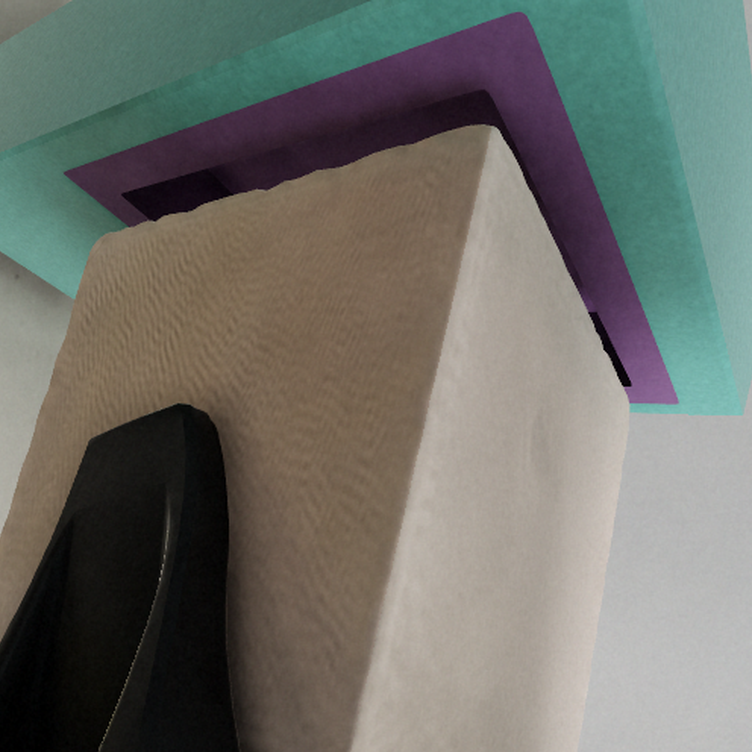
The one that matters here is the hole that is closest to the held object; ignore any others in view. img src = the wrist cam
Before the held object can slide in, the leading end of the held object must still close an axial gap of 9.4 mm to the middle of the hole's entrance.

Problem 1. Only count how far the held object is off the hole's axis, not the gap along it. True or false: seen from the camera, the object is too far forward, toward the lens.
True
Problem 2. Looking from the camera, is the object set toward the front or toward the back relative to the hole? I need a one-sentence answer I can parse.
It is set toward the front.
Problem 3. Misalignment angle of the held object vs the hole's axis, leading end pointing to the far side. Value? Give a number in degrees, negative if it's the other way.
2.7
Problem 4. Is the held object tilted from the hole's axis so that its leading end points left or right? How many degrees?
Left, 4.3°
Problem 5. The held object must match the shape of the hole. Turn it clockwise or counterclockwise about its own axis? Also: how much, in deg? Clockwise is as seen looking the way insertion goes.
Counterclockwise, 1.3°
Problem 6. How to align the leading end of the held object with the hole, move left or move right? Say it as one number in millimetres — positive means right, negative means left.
-0.4
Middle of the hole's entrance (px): (387, 293)
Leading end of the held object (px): (380, 323)
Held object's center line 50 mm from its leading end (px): (325, 568)
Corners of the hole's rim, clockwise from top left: (116, 191), (487, 88), (633, 386), (344, 383)
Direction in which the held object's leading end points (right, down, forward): [0.22, -0.96, 0.18]
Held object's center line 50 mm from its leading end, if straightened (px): (305, 564)
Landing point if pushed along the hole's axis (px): (393, 280)
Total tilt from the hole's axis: 5.0°
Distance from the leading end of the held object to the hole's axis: 6.0 mm
